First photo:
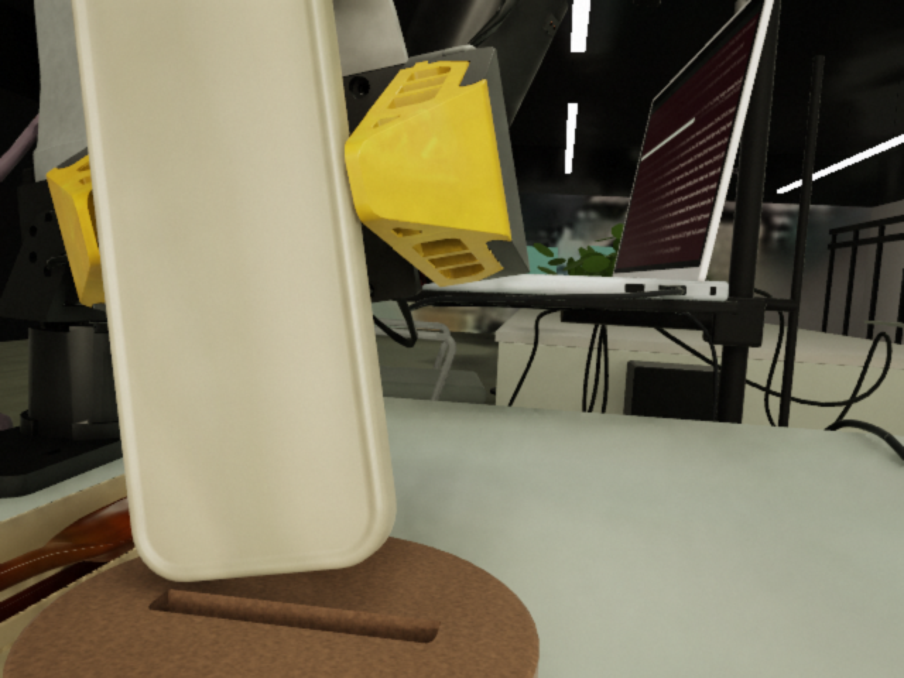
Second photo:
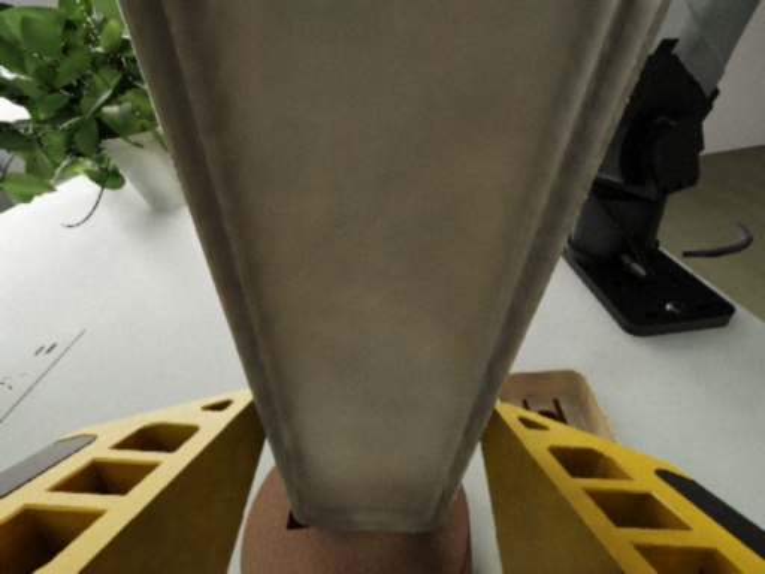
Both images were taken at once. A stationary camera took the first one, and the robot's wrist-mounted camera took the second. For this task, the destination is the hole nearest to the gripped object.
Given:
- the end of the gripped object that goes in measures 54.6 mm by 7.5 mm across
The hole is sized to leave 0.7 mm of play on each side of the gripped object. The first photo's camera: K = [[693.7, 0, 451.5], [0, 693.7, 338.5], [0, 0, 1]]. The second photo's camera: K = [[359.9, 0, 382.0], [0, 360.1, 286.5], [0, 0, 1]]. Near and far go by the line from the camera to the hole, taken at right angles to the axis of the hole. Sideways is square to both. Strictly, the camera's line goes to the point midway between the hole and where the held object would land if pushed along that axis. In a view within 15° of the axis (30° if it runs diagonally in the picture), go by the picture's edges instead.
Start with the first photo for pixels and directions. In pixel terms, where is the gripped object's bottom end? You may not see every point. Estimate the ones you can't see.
[267, 574]

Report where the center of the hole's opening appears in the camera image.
[293, 615]

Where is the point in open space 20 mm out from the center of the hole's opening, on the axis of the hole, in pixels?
[297, 513]

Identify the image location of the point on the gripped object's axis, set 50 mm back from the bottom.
[237, 327]

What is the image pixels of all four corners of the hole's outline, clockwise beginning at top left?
[144, 609], [168, 589], [441, 621], [434, 644]

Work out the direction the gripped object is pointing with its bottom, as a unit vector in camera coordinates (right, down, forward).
[0.13, 0.99, -0.04]

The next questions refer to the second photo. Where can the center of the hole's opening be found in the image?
[353, 511]

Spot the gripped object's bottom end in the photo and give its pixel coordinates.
[369, 520]

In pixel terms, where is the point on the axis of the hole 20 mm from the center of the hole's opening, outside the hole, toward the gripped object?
[342, 488]

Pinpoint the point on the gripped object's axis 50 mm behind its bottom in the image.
[372, 463]

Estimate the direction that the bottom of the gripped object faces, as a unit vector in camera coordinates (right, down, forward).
[-0.04, 0.76, 0.65]

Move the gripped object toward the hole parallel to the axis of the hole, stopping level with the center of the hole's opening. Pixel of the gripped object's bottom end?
[371, 525]

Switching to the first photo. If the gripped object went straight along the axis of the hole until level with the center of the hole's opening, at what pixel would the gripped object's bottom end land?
[266, 597]

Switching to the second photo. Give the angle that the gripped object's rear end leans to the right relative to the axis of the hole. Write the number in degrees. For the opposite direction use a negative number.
8

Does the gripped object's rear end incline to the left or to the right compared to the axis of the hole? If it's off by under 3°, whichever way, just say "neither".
right

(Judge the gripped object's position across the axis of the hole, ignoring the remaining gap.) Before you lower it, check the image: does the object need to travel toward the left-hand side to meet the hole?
Yes

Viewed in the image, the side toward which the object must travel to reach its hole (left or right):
Left

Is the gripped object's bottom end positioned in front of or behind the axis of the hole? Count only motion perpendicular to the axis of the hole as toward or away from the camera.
in front

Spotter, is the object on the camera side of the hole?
Yes

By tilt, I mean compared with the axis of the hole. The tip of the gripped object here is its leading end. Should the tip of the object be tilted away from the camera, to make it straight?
No

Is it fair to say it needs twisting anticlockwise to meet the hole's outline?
Yes

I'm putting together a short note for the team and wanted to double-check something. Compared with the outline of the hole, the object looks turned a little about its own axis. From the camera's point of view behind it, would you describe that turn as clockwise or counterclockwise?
Clockwise

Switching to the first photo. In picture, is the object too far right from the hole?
No

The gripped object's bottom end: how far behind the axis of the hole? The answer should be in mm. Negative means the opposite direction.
8.1
